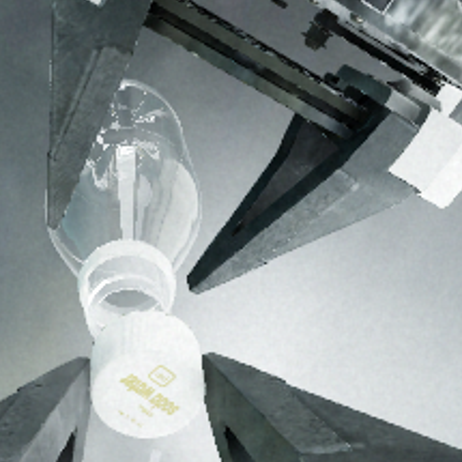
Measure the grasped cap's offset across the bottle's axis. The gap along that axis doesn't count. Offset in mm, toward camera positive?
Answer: -2.4 mm

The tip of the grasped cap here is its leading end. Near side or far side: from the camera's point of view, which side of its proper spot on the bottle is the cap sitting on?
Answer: Far side

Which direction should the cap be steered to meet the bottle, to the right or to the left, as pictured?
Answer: It should be steered to the left.

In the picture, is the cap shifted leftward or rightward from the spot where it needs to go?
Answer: It's shifted rightward.
